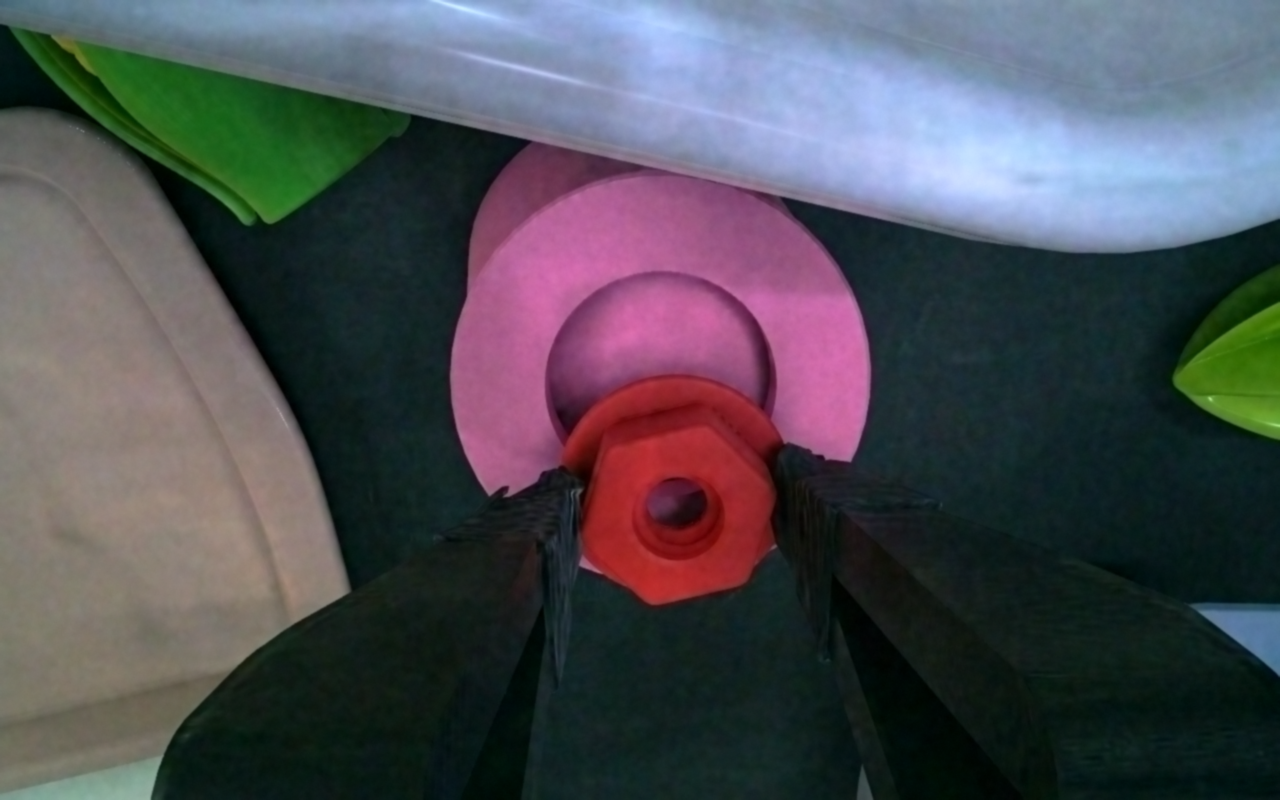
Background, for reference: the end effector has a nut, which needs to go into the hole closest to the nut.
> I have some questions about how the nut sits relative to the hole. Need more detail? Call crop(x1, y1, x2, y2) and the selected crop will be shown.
crop(420, 220, 980, 780)
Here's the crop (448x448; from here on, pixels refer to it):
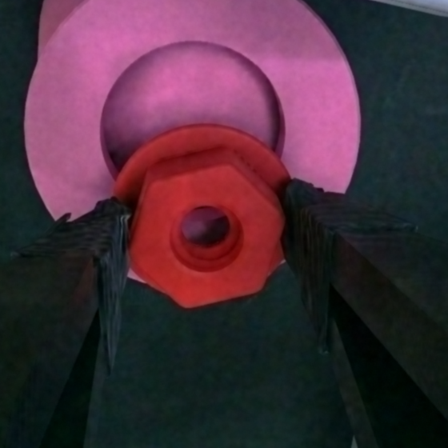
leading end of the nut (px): (203, 212)
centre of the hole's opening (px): (192, 133)
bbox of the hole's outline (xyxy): [99, 41, 284, 221]
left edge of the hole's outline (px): (100, 144)
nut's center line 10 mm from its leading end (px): (205, 232)
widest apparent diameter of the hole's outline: 186 px
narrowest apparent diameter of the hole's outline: 179 px
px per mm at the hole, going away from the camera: 5.1
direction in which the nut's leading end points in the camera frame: [-0.01, -0.26, 0.97]
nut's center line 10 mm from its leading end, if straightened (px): (205, 230)
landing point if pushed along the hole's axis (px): (202, 199)
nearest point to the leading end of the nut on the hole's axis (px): (193, 143)
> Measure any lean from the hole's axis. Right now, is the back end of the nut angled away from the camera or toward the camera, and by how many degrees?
Away from the camera, 1.5 degrees
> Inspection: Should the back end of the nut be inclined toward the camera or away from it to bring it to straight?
The back end should be inclined 1.5° toward the camera.
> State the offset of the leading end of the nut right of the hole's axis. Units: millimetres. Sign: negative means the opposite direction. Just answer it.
0.3
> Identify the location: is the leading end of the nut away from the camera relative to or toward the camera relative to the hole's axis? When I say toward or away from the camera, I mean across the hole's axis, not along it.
away
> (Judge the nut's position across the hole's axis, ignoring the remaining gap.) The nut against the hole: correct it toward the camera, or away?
toward the camera
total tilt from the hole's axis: 1.5 degrees
